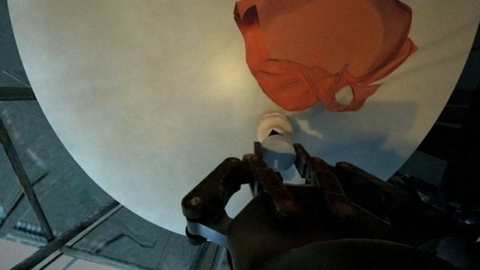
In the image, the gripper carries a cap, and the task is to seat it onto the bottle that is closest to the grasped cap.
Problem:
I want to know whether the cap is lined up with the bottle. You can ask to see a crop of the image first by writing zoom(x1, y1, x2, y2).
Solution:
zoom(200, 110, 300, 210)
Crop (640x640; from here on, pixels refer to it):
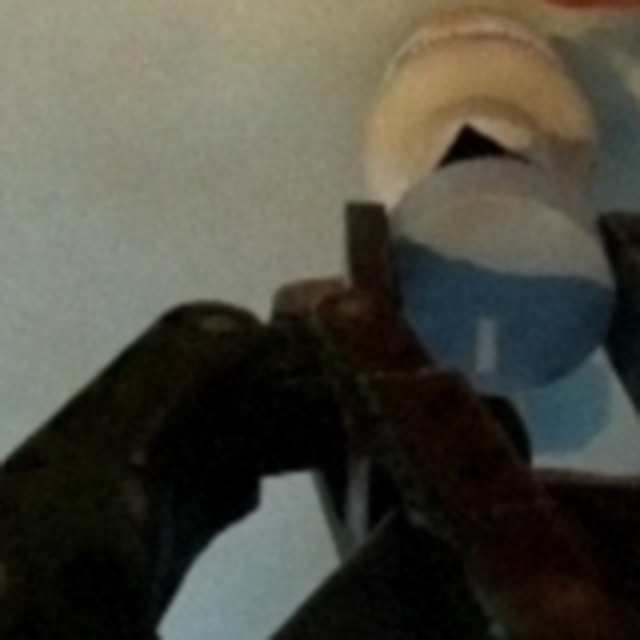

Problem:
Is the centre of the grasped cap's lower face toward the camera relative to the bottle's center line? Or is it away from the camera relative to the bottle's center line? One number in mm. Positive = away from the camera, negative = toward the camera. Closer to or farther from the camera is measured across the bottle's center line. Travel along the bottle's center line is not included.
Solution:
2.4
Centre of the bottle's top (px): [480, 187]
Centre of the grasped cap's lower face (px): [488, 255]
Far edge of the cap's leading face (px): [495, 344]
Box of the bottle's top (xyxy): [408, 117, 555, 254]
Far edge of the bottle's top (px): [486, 254]
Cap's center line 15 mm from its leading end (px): [493, 300]
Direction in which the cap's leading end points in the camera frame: [0.16, -0.41, 0.90]

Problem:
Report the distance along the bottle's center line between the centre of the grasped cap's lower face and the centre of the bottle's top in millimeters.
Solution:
Hard to tell at this size: roughly 21 to 43 mm. A closer look would settle it.
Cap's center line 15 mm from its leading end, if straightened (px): [491, 288]
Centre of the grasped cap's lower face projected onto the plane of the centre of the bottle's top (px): [482, 198]
